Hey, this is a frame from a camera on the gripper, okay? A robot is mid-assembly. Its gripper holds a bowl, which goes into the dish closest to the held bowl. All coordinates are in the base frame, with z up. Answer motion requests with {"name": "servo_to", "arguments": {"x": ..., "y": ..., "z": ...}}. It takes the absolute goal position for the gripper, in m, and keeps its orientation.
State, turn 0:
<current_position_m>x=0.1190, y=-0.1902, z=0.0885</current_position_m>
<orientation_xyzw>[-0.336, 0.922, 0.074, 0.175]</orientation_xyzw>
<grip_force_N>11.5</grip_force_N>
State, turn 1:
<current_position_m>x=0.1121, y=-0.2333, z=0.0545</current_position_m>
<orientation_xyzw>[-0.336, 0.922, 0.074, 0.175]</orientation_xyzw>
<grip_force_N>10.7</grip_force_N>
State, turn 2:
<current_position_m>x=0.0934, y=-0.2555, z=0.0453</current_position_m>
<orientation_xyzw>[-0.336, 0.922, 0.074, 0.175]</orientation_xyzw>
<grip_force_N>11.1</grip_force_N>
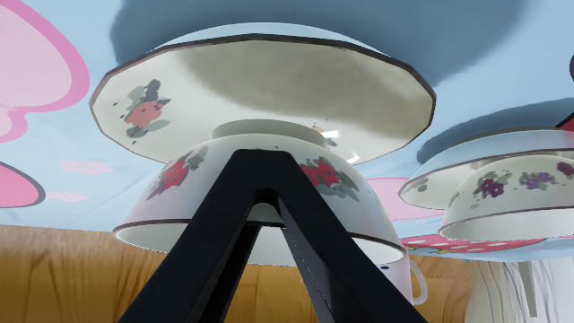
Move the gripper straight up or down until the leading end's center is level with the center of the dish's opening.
{"name": "servo_to", "arguments": {"x": 0.0934, "y": -0.2555, "z": 0.0399}}
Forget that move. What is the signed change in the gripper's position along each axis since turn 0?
x=-0.0256, y=-0.0653, z=-0.0432
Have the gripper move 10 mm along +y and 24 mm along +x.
{"name": "servo_to", "arguments": {"x": 0.1174, "y": -0.2455, "z": 0.0453}}
